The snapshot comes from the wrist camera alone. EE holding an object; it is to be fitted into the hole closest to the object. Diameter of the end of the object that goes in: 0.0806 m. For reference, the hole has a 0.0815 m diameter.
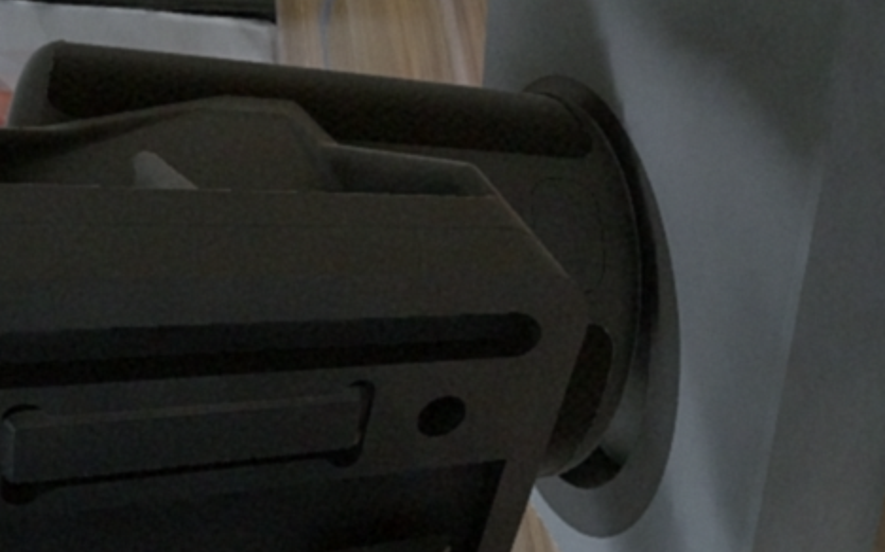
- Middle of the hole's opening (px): x=553, y=298
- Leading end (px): x=542, y=279
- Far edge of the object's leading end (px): x=472, y=286
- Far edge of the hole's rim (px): x=491, y=302
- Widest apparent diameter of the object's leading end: 367 px
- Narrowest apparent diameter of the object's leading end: 174 px
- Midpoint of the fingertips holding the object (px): x=227, y=312
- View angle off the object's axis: 62°
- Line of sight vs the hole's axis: 66°
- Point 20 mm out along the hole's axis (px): x=469, y=306
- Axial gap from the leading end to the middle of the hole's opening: 5 mm
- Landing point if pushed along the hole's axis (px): x=562, y=277
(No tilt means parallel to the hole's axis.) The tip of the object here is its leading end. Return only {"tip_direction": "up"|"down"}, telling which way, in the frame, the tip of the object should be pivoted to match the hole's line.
{"tip_direction": "up"}
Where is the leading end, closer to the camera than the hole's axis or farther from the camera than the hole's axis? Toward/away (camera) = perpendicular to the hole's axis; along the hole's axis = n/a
Closer
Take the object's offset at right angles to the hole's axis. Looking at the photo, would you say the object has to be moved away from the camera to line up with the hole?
Yes
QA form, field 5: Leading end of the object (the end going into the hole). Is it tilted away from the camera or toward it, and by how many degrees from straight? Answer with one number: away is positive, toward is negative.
4°
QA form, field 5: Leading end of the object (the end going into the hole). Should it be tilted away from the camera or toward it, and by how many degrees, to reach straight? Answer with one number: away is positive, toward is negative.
-4°
